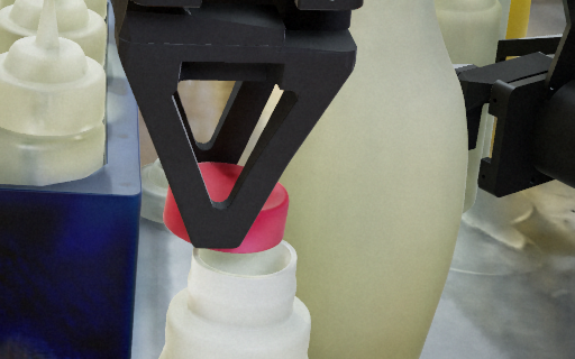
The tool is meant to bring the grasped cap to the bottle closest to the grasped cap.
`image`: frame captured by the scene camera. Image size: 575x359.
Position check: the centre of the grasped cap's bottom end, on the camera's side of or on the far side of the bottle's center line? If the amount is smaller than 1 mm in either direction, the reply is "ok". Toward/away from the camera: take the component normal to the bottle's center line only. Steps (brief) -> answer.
Lower end at (223, 225), bottle at (244, 253)
Gap along the axis ≈ 3.5 mm
Pushed straight on, it lands at (222, 235)
Its miss has a component of 15.6 px away from the camera
Scale that way ≈ 1.44 px/mm
Offset = 15.6 / 1.44 = 10.8 mm
Final answer: far side
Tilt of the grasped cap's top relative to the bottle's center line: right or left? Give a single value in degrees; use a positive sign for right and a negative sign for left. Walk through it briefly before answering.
Lower end at (223, 225)
10 mm back along its center line: (228, 196)
If it were straight, that would be at (225, 196)
The difference has a component of 2.6 px right
At about 3.22 px/mm, that's 2.6 / 3.22 = 0.8 mm
Its top leans asin(0.8 / 10) = 5° that way, so its lower end points left
Final answer: +5
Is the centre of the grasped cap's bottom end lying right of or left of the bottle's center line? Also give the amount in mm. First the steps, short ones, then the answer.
Lower end at (223, 225), bottle at (244, 253)
Gap along the axis ≈ 3.5 mm
Pushed straight on, it lands at (222, 235)
Its miss has a component of 23.9 px left
Scale that way ≈ 3.21 px/mm
Offset = 23.9 / 3.21 = 7.4 mm
Final answer: 7.4 mm left
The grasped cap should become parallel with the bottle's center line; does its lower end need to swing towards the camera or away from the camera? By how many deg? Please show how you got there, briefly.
Lower end at (223, 225)
10 mm back along its center line: (228, 196)
If it were straight, that would be at (225, 196)
The difference has a component of 0.3 px away from the camera
At about 1.38 px/mm, that's 0.3 / 1.38 = 0.2 mm
Its top leans asin(0.2 / 10) = 1° that way, so its lower end points towards the camera
Final answer: 1° away
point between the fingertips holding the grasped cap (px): (208, 217)
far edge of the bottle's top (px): (246, 229)
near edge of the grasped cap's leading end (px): (220, 252)
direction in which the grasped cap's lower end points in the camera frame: [-0.17, 0.90, 0.40]
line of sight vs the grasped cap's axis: 65°
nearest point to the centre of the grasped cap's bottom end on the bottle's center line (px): (245, 242)
